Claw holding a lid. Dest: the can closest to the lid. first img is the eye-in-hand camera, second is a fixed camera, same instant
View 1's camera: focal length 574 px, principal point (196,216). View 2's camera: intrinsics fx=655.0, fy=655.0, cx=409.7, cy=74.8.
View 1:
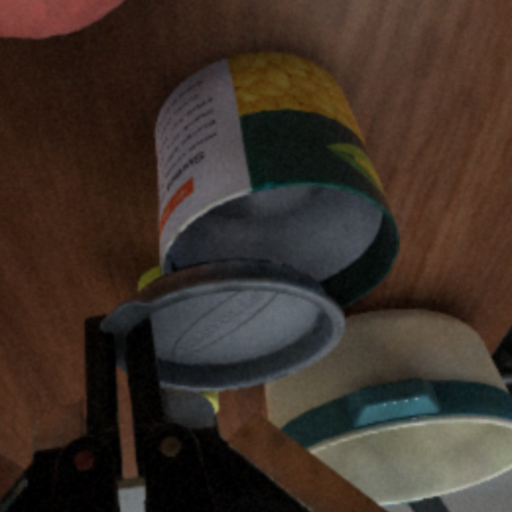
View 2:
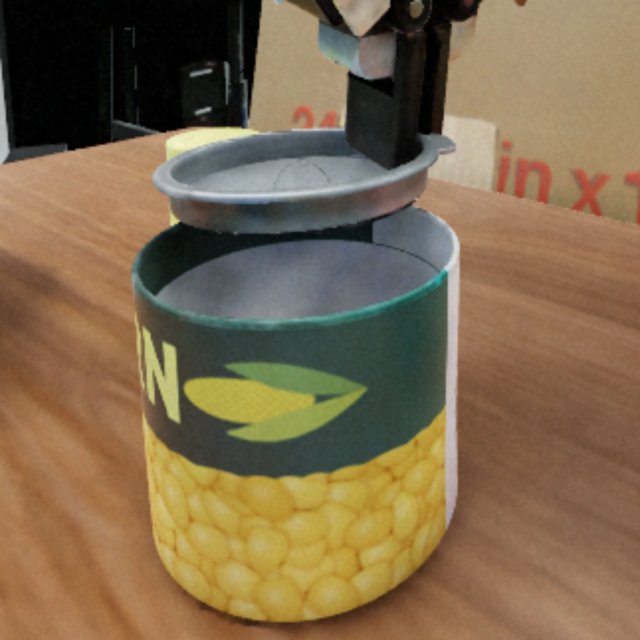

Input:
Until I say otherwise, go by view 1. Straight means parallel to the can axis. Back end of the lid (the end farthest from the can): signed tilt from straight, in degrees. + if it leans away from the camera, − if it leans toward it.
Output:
2°
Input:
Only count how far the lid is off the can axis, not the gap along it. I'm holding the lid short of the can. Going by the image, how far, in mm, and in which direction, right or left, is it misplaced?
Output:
18.0 mm, left
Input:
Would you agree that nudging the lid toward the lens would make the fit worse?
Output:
No
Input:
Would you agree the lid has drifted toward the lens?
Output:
No
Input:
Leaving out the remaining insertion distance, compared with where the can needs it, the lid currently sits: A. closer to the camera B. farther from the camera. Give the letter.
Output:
B
